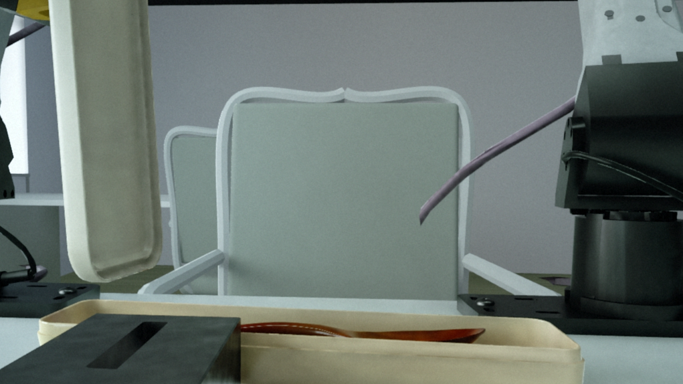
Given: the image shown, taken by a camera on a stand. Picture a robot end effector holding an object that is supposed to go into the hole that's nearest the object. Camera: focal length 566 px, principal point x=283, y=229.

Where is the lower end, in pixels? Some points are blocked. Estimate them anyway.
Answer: x=123, y=274
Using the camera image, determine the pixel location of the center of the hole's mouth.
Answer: x=132, y=341
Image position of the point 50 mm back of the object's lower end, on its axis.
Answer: x=113, y=128
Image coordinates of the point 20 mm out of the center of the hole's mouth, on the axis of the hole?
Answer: x=131, y=284
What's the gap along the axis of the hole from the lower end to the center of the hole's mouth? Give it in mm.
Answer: 23 mm
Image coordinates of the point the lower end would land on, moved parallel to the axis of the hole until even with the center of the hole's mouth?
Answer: x=124, y=341
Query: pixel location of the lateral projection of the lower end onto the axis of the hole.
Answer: x=131, y=274
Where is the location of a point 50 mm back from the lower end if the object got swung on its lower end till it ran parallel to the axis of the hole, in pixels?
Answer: x=121, y=127
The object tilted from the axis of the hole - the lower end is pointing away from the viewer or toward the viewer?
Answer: toward
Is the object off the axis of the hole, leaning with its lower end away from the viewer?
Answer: no
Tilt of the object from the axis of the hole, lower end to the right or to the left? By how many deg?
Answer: right, 3°
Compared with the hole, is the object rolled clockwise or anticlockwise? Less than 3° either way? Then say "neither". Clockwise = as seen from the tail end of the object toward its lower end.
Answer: clockwise
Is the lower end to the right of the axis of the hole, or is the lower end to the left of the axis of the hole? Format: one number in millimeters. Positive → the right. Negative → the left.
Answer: -3
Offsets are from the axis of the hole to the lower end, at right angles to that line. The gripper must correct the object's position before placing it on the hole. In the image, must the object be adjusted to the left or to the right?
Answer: To the right
